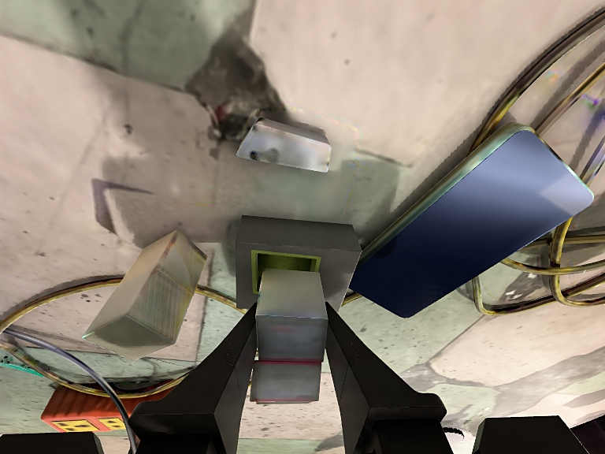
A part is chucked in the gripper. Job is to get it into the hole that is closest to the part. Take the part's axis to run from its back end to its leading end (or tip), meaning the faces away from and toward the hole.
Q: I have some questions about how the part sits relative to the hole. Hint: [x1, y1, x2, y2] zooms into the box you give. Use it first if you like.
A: [230, 210, 400, 380]
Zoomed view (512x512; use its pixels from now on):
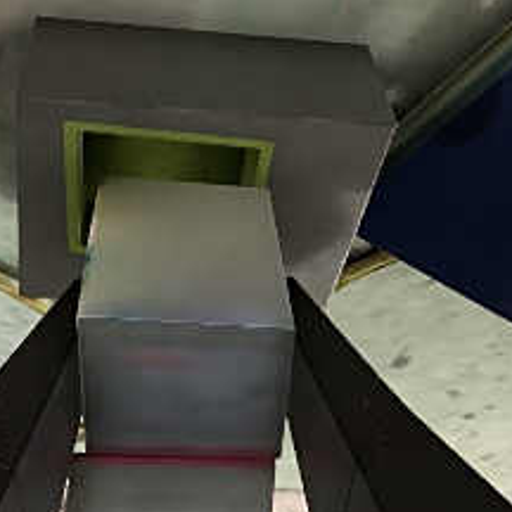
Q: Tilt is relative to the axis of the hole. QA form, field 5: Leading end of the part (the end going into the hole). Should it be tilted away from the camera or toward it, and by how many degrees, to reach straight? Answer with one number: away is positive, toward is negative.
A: -12°
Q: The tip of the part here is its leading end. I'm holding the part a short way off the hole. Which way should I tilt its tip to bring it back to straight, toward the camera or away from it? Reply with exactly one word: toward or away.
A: toward
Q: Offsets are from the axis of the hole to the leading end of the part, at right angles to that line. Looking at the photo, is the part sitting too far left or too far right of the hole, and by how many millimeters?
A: Too far right, 4.2 mm
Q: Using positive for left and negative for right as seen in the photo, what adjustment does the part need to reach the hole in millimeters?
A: +4.2 mm
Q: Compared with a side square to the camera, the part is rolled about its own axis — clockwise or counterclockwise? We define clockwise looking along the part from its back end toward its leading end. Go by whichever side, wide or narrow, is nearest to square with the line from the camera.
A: clockwise
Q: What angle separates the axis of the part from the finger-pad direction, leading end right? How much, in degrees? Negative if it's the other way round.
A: 0
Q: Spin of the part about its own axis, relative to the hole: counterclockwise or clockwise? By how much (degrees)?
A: 3° counterclockwise
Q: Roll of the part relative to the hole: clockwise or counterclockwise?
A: counterclockwise
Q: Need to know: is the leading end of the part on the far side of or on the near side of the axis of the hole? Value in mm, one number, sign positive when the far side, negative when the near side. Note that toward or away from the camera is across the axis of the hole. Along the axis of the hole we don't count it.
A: 2.7
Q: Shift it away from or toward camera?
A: Toward
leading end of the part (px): (183, 241)
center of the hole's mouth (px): (164, 196)
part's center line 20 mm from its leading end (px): (183, 303)
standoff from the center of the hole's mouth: 11.4 mm
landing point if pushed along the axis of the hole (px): (182, 203)
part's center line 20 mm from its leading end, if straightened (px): (186, 317)
